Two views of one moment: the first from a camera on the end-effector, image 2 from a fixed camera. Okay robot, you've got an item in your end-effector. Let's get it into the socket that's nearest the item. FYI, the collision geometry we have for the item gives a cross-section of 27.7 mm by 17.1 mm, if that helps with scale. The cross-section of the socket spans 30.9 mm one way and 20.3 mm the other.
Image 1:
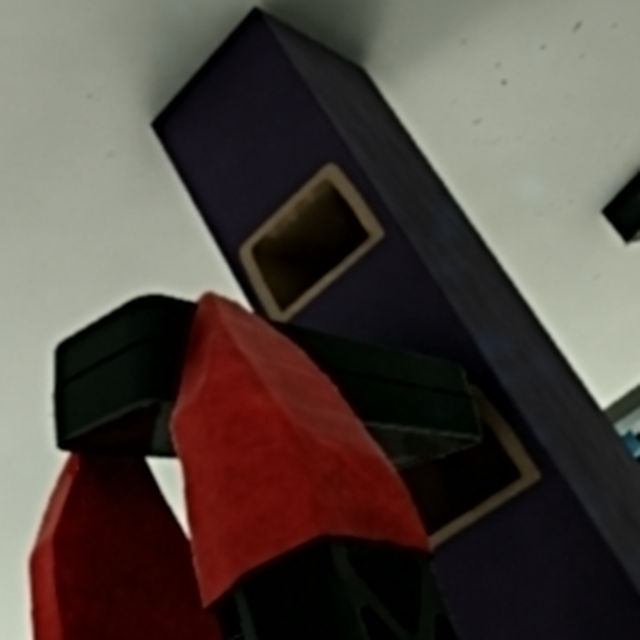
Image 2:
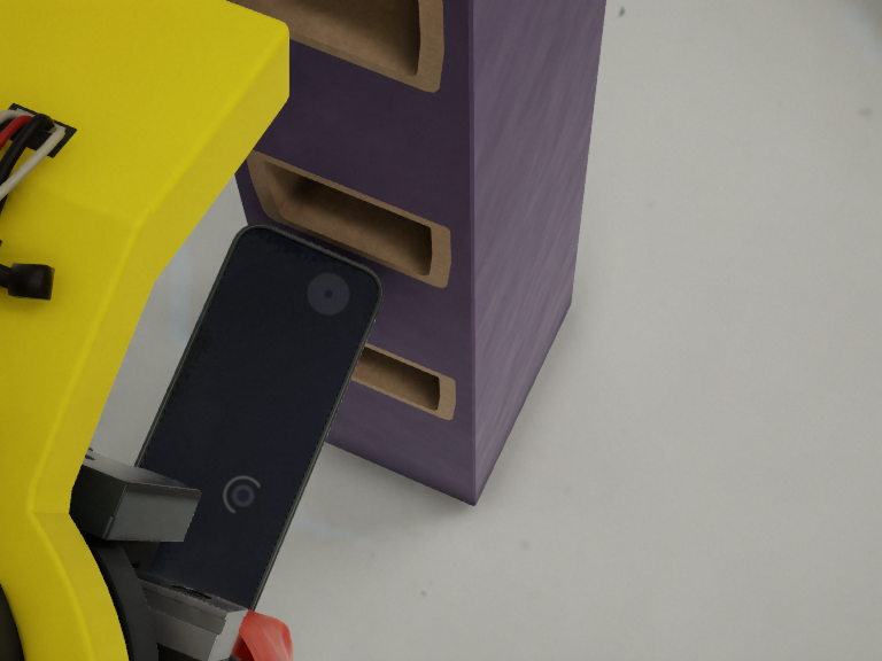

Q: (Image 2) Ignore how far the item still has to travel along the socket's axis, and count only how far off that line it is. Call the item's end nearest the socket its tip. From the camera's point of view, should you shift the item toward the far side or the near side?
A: The near side
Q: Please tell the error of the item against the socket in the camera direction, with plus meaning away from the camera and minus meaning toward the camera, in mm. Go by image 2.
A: +11.3 mm
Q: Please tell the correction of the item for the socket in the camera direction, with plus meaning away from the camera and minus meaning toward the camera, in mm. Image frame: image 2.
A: -11.3 mm
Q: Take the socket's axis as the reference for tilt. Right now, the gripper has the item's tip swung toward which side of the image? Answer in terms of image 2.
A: Left
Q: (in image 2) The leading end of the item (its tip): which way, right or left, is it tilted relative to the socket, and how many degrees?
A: Left, 5°
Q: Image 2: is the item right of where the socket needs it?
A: no
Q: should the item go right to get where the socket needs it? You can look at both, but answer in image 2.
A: yes
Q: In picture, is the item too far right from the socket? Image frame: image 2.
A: No
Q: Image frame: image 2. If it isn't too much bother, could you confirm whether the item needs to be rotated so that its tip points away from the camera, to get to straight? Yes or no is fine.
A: Yes
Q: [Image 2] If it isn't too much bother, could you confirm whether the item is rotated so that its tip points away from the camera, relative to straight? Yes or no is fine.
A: No
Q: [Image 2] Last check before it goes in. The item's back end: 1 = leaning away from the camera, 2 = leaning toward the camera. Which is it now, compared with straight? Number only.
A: 1
